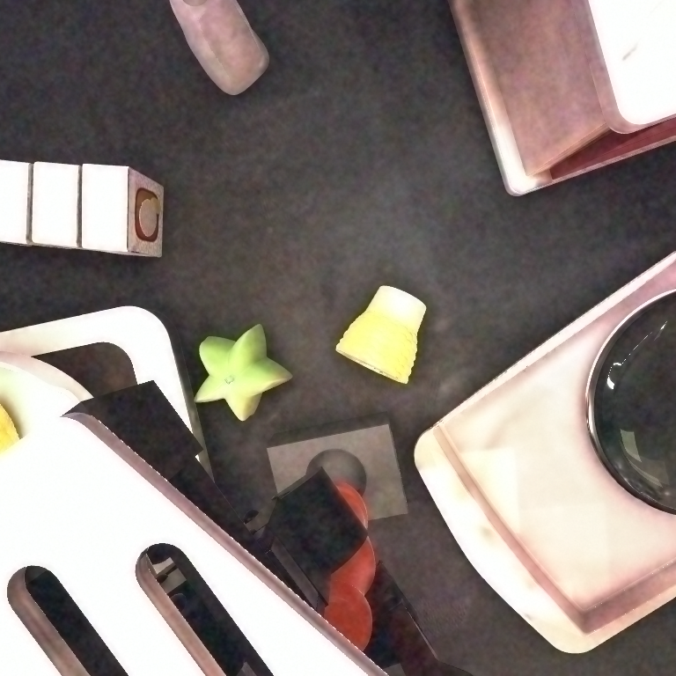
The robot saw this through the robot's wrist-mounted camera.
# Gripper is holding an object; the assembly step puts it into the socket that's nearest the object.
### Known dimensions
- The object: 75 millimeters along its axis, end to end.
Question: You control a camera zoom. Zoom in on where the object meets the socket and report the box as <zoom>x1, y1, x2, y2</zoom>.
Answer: <zoom>130, 316, 490, 676</zoom>
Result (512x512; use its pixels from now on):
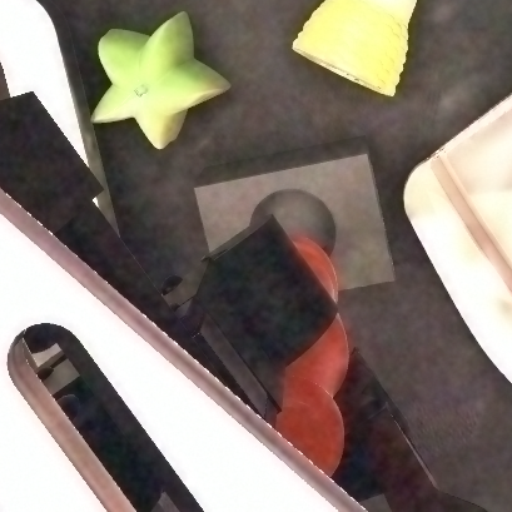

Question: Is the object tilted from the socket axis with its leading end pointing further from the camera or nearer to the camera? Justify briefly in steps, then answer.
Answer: Leading end at [287, 281]
50 mm back along its center line: [287, 373]
If it were straight, that would be at [272, 389]
The difference has a component of 17.1 px nearer to the camera
At about 4.13 px/mm, that's 17.1 / 4.13 = 4.1 mm
Its rear end leans asin(4.1 / 50) = 5° that way, so its leading end points further from the camera
=> Further

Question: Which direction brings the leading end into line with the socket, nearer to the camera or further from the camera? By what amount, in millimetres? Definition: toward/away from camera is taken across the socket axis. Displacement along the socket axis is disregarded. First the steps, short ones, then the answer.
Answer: Leading end at [287, 281], socket at [292, 232]
Gap along the axis ≈ 35.0 mm
Pushed straight in, it lands at [294, 233]
Its miss has a component of 0.7 px further from the camera
Scale that way ≈ 2.72 px/mm
Offset = 0.7 / 2.72 = 0.3 mm
=> Nearer, 0.3 mm

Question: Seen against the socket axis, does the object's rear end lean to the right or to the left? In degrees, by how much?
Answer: Right, 3°
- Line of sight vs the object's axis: 23°
